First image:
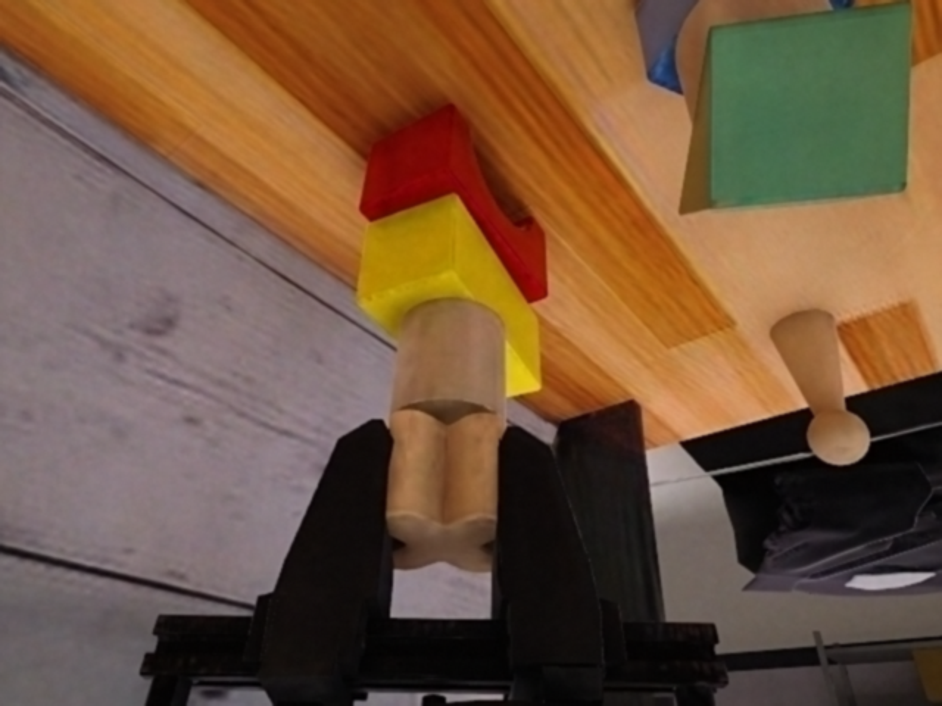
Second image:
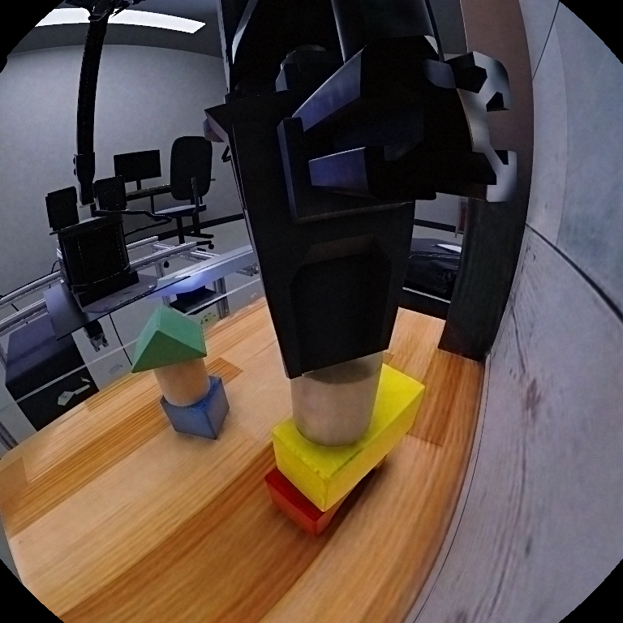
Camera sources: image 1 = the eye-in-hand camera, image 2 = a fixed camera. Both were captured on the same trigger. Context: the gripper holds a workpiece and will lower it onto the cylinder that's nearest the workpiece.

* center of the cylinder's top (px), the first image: (447, 428)
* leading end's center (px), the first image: (446, 444)
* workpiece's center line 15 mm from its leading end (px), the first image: (443, 502)
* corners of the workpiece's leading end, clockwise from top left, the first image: (388, 408), (507, 412), (496, 476), (392, 472)
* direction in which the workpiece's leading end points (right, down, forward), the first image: [0.01, -0.74, 0.67]
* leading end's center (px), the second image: (326, 336)
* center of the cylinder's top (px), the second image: (336, 351)
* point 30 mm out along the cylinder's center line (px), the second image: (340, 252)
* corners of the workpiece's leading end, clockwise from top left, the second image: (275, 325), (353, 305), (389, 349), (288, 378)
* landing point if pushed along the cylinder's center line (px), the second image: (326, 353)
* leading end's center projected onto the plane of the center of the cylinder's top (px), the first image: (447, 422)

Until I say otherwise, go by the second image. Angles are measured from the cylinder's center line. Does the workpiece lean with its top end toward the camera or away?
toward

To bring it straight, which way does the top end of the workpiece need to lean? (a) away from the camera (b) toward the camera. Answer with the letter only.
a

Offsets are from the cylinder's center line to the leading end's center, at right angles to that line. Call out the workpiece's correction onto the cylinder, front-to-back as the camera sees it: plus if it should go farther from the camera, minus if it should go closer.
+1.1 mm

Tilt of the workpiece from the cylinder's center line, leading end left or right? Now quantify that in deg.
8° right
